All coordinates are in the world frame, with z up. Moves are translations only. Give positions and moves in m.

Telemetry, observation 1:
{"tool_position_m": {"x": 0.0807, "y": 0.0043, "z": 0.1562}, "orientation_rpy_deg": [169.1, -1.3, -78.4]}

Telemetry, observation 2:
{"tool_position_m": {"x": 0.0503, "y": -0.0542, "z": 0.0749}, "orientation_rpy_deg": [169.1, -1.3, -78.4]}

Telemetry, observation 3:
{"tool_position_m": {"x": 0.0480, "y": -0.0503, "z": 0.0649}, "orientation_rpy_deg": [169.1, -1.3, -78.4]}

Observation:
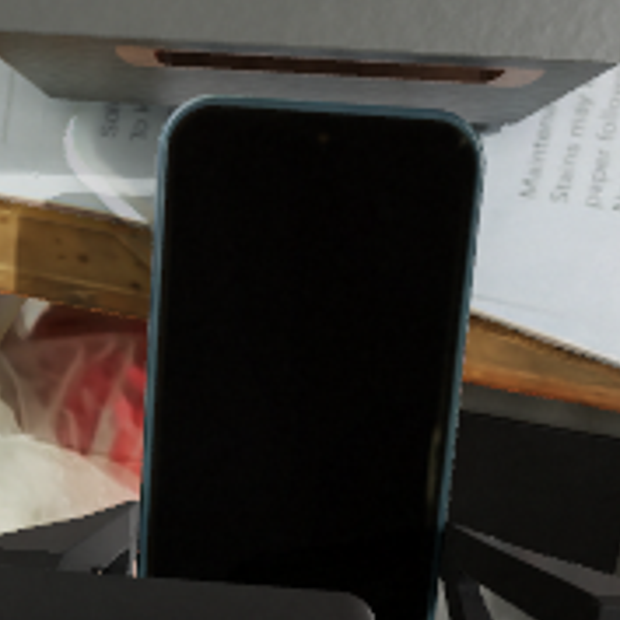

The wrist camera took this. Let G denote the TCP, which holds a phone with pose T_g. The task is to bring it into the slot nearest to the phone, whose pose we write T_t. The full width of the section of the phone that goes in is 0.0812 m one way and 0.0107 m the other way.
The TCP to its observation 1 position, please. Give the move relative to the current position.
{"x": 0.0327, "y": 0.0546, "z": 0.0913}
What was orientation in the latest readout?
[169.1, -1.3, -78.4]
